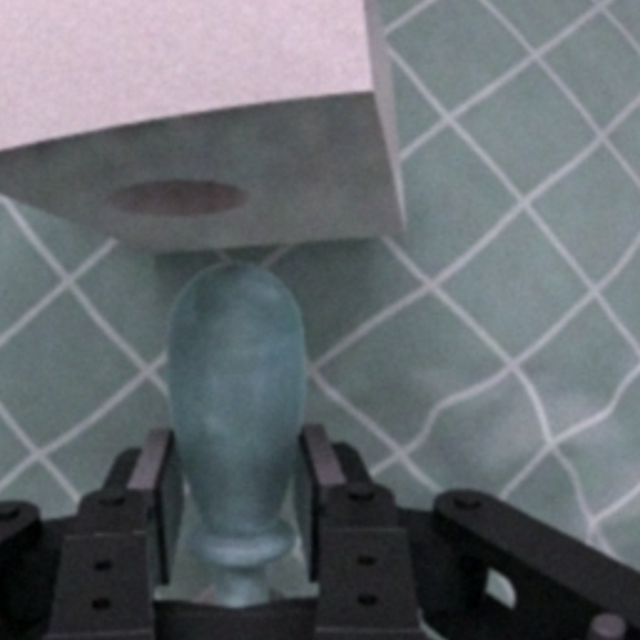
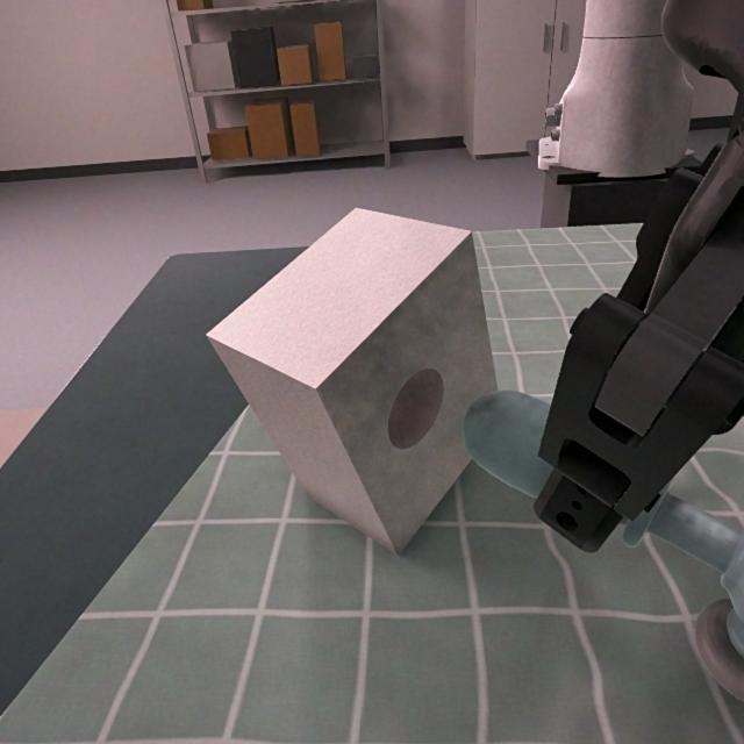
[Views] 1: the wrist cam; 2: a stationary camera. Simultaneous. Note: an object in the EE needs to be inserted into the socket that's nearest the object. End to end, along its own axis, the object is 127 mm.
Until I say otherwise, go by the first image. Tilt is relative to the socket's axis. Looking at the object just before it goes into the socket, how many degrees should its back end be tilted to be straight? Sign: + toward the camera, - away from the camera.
+7°

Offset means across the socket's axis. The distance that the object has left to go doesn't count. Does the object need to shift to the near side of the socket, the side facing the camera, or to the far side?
near

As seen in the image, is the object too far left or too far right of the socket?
Too far right

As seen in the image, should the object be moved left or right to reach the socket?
Left
